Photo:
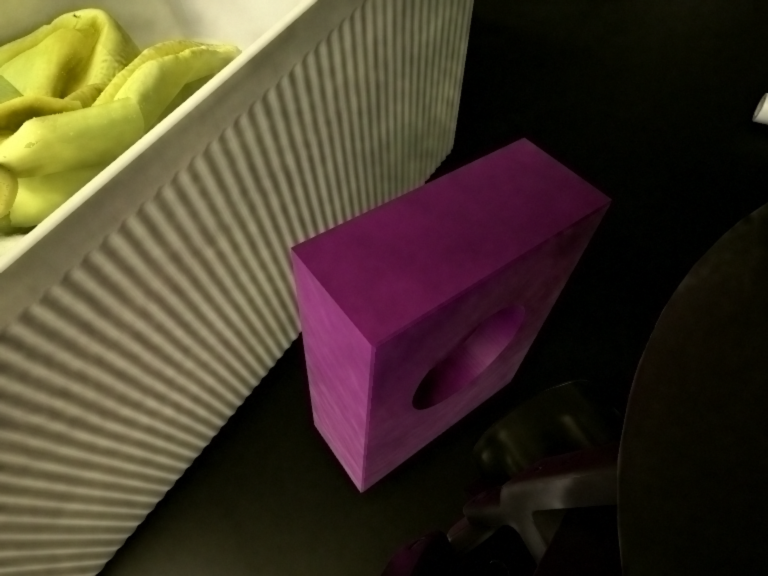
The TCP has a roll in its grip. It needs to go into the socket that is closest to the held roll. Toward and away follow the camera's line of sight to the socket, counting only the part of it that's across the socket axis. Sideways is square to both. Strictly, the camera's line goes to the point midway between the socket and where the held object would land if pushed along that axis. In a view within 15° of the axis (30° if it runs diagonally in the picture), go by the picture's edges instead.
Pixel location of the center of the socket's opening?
(470, 359)

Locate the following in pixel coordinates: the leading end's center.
(532, 424)

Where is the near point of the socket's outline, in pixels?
(454, 342)

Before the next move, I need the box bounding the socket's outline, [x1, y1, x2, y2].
[412, 304, 524, 409]

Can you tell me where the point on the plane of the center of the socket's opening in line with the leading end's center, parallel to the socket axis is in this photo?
(470, 359)

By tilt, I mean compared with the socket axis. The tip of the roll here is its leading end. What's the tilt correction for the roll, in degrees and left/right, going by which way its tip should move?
8° left

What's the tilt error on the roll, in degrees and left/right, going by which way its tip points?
8° right

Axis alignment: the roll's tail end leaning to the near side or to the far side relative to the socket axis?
near side

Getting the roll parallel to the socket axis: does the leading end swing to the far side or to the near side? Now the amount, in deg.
near side, 12°

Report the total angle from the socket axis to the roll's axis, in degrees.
15°
